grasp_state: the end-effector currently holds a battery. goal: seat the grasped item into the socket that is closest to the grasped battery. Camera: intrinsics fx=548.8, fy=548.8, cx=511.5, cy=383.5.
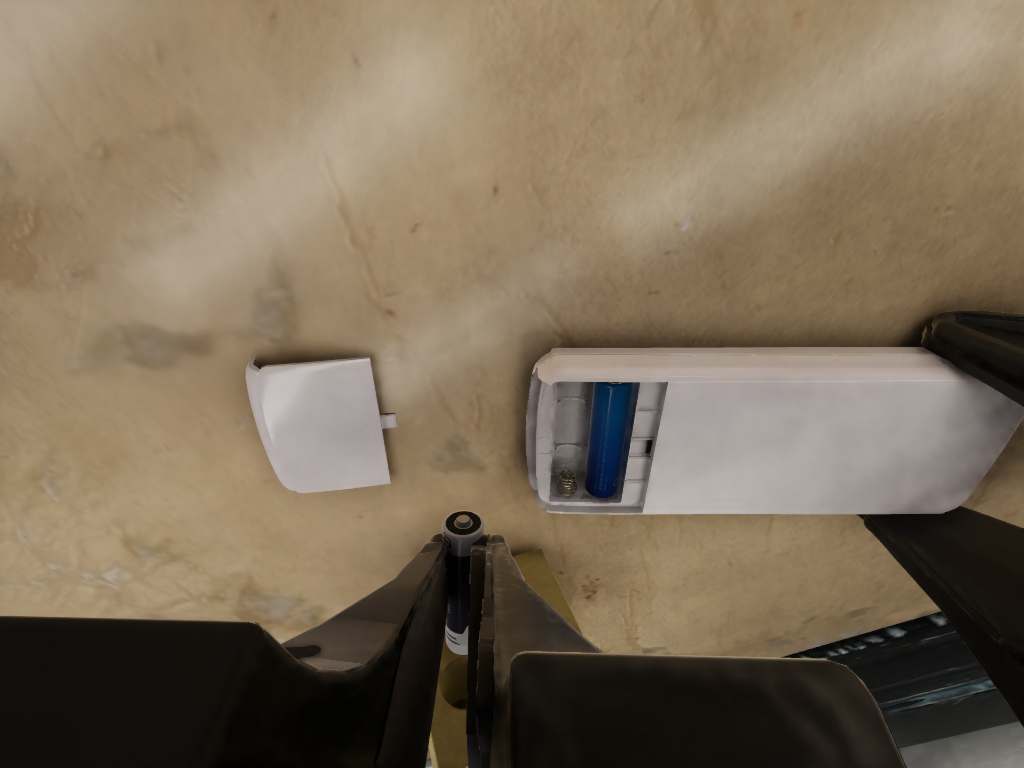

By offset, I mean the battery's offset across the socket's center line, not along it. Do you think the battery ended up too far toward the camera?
No
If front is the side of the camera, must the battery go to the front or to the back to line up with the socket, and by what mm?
To the front, 2.9 mm.
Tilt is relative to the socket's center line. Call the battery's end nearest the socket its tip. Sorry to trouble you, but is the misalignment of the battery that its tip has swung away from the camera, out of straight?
No
